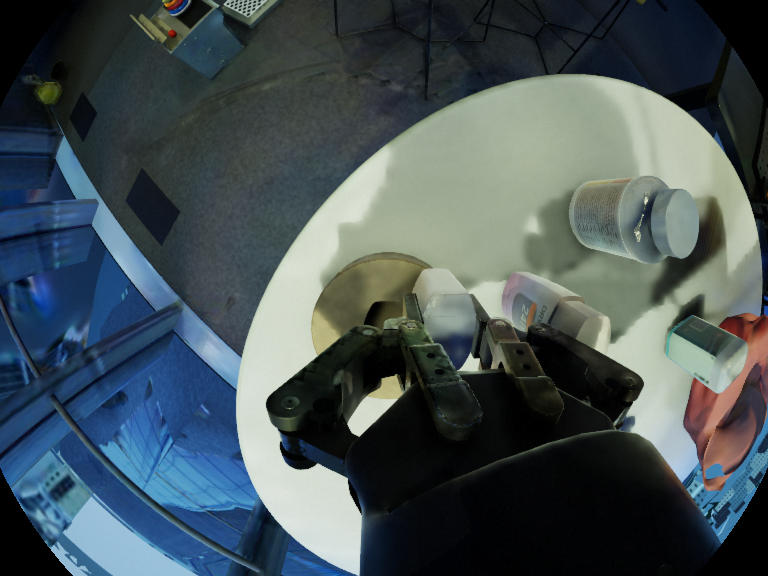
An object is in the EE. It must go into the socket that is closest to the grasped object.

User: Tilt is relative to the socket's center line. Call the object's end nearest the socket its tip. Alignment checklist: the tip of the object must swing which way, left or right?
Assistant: right

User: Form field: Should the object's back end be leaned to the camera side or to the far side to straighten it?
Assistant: The back end should be leaned 7° to the camera side.

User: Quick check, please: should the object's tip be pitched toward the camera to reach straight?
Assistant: No

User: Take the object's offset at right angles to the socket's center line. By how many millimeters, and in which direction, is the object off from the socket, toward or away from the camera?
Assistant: 20 mm toward the camera

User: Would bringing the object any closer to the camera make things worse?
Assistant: Yes

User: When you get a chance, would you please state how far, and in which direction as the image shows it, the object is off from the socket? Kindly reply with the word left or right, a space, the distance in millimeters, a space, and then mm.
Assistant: right 32 mm

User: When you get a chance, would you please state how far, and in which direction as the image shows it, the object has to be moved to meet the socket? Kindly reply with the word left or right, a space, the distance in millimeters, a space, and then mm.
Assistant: left 32 mm

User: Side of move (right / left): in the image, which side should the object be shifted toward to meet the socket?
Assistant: Left
